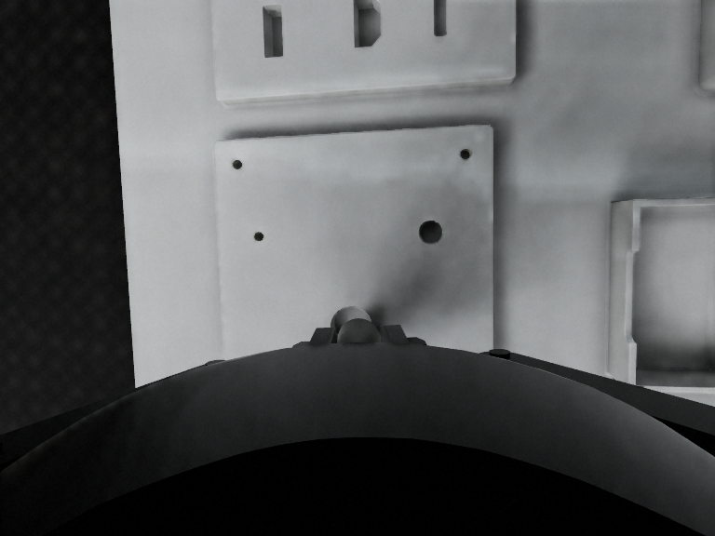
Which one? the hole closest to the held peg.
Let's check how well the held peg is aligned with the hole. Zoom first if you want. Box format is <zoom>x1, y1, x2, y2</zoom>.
<zoom>300, 280, 410, 390</zoom>
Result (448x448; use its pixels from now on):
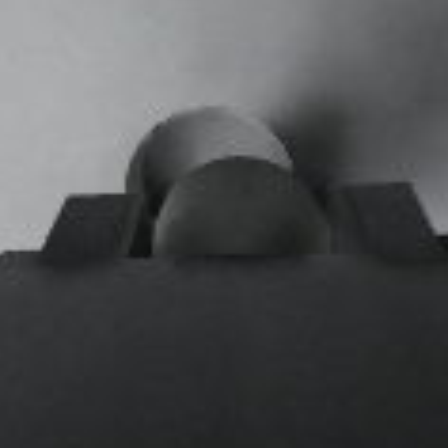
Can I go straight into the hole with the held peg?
Not yet. Tilt the held peg's back end 10 deg to the left and 4 deg toward the top of the picture, pivoting on its leading end. Shift the held peg 4 mm to the left and 3 mm toward the top of the picture. Then push it straight in.
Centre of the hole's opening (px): (211, 194)
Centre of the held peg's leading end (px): (240, 236)
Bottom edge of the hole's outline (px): (211, 280)
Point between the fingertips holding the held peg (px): (242, 329)
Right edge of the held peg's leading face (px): (324, 235)
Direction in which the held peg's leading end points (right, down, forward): [0.00, -0.16, 0.99]
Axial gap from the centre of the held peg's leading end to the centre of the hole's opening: 6 mm
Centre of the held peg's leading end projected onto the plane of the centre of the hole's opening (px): (250, 221)
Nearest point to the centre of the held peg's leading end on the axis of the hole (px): (200, 207)
